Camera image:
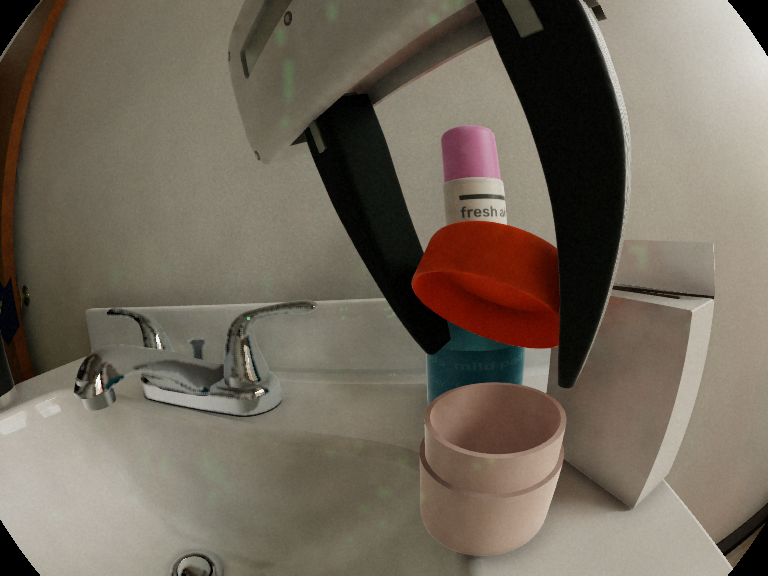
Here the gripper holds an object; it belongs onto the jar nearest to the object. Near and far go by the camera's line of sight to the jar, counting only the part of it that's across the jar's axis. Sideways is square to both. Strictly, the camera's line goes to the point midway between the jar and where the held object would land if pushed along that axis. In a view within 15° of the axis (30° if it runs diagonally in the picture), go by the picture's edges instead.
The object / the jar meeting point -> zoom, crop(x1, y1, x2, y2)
crop(310, 190, 660, 540)
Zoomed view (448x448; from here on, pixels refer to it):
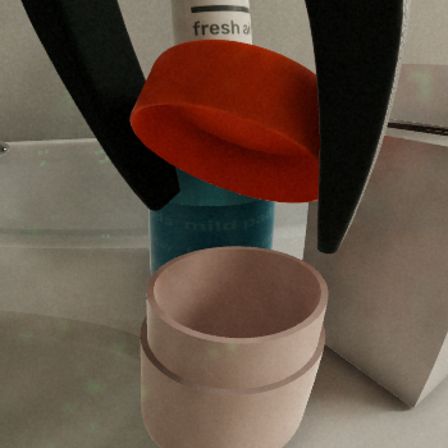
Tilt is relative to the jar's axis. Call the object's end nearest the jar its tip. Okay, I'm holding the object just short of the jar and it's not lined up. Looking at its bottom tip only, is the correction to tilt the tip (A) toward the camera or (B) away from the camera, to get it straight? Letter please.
B
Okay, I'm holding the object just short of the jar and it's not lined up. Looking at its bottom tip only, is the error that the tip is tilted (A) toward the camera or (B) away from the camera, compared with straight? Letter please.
A
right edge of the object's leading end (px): [330, 193]
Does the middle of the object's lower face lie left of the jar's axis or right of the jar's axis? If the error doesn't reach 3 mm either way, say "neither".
left
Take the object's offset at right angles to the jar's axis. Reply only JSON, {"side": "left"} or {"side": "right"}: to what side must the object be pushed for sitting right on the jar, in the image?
{"side": "right"}
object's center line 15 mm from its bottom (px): [245, 110]
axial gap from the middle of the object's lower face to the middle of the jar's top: 34.6 mm
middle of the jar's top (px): [238, 285]
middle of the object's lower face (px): [228, 161]
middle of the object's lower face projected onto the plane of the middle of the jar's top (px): [224, 280]
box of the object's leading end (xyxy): [129, 102, 333, 203]
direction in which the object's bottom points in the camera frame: [-0.43, 0.86, -0.27]
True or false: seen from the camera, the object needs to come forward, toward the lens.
True
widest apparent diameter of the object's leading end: 215 px
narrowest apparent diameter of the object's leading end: 75 px
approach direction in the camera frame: [0.07, 0.99, 0.14]
